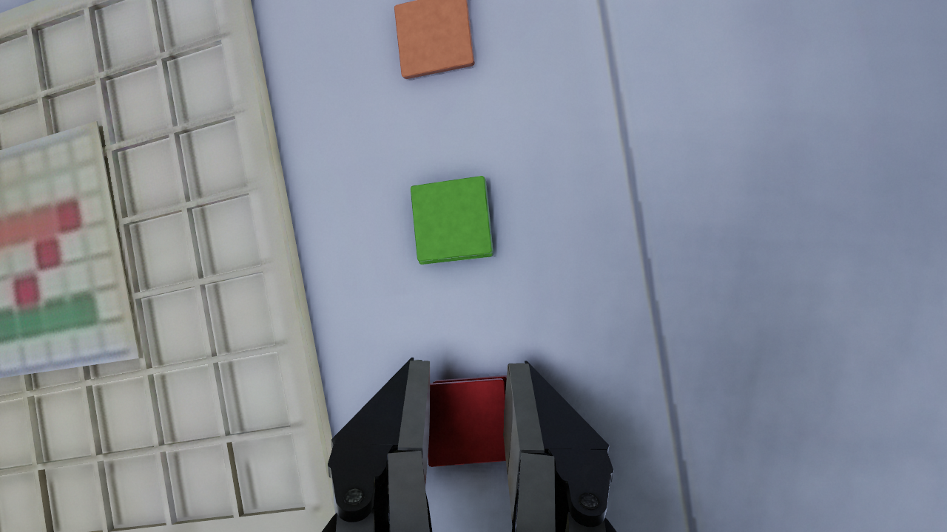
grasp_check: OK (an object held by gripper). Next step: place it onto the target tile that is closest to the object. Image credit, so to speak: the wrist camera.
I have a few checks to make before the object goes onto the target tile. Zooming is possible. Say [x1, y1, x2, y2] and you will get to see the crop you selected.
[390, 340, 530, 480]
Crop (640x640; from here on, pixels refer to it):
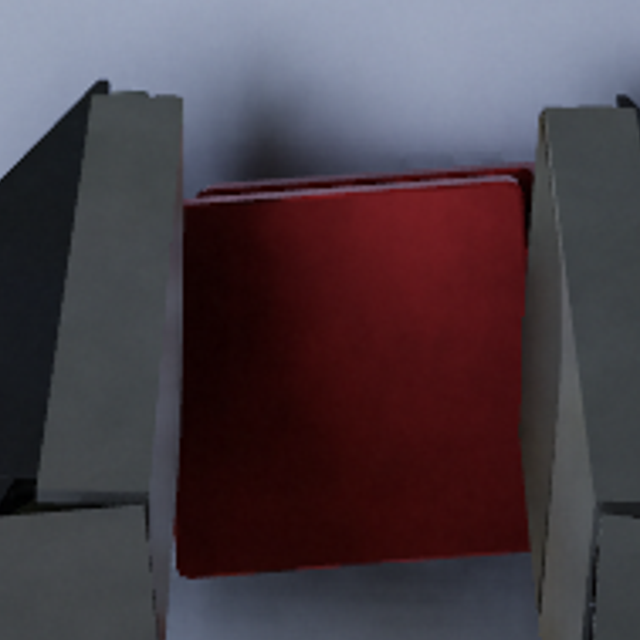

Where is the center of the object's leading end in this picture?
(349, 369)

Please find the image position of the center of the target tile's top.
(378, 355)

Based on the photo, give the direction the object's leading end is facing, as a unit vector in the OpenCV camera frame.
[-0.04, 0.05, 1.00]

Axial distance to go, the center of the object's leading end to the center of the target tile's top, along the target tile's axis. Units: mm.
6.3 mm

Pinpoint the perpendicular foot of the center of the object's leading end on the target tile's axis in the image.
(358, 377)

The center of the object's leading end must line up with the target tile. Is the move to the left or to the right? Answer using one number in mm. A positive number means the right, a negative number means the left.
0.7

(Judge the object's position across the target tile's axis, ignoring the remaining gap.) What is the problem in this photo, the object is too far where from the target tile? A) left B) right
A

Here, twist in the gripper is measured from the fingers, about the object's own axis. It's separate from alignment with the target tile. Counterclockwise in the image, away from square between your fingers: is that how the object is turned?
Yes

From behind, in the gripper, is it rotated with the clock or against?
against

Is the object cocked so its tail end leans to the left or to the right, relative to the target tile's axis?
Right

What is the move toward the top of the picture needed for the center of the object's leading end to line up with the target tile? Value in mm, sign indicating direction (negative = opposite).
-0.5

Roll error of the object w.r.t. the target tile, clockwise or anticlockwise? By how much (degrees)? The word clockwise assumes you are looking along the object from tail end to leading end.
2 deg clockwise

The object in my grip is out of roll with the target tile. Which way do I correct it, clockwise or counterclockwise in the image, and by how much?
Counterclockwise, by 2°.

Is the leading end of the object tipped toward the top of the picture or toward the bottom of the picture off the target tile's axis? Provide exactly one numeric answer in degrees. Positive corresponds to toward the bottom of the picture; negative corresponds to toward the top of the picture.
2

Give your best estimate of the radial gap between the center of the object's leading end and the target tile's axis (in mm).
0.8
